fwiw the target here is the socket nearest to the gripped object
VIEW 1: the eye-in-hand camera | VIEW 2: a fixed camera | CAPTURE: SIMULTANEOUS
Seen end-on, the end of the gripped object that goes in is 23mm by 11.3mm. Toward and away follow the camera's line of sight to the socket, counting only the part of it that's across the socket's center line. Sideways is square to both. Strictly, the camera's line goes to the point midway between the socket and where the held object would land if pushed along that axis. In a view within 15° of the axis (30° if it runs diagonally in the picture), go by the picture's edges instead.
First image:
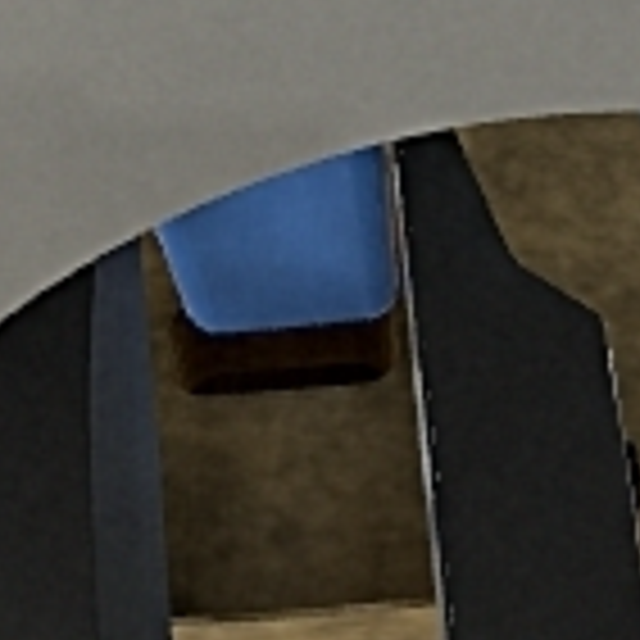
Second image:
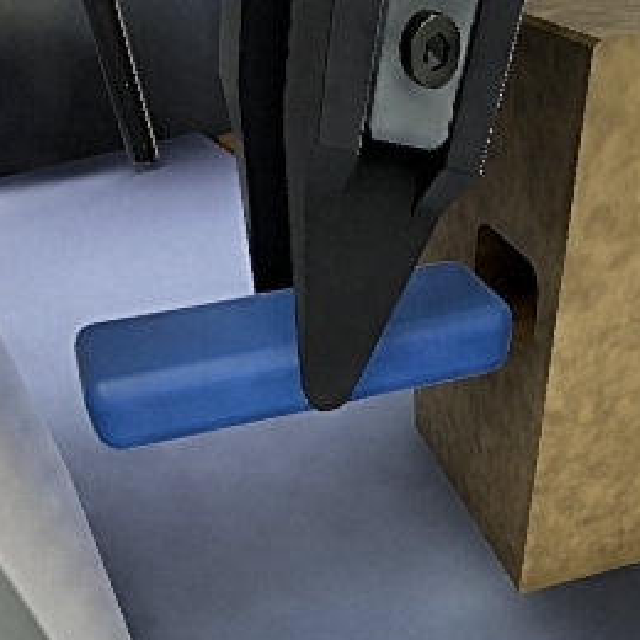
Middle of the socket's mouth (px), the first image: (281, 339)
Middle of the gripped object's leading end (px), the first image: (296, 297)
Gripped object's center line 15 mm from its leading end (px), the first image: (276, 210)
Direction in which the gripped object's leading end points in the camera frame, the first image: [0.08, 0.66, 0.75]
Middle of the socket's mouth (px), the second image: (503, 286)
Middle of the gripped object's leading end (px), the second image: (488, 312)
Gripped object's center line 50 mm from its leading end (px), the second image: (200, 367)
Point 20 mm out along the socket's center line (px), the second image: (387, 311)
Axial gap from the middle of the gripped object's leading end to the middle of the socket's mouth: 1.6 mm
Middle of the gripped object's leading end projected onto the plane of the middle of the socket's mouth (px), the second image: (496, 310)
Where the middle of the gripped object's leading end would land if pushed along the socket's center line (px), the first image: (297, 306)
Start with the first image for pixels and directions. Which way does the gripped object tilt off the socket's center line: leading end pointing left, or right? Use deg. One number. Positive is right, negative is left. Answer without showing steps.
4
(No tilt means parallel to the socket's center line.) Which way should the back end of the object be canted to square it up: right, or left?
It should be canted right.
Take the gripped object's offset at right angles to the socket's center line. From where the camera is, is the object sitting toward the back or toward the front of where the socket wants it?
back
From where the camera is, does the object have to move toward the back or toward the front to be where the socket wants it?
front
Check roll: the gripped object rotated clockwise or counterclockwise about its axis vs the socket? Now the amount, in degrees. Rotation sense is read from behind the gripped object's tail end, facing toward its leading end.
Clockwise, 1°
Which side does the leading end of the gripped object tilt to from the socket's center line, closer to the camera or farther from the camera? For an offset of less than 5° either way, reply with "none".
none
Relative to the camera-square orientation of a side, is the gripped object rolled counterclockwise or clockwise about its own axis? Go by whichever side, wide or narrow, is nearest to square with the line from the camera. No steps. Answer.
Clockwise
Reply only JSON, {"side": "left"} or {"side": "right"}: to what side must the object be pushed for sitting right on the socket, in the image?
{"side": "left"}
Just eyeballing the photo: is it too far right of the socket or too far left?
It's too far right.
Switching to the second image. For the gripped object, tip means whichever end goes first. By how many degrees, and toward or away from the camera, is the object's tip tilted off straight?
5 degrees, away from the camera.
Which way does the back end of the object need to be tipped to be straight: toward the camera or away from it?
The back end needs to be tipped away from the camera.
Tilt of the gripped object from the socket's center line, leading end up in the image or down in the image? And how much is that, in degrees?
Down, 1°
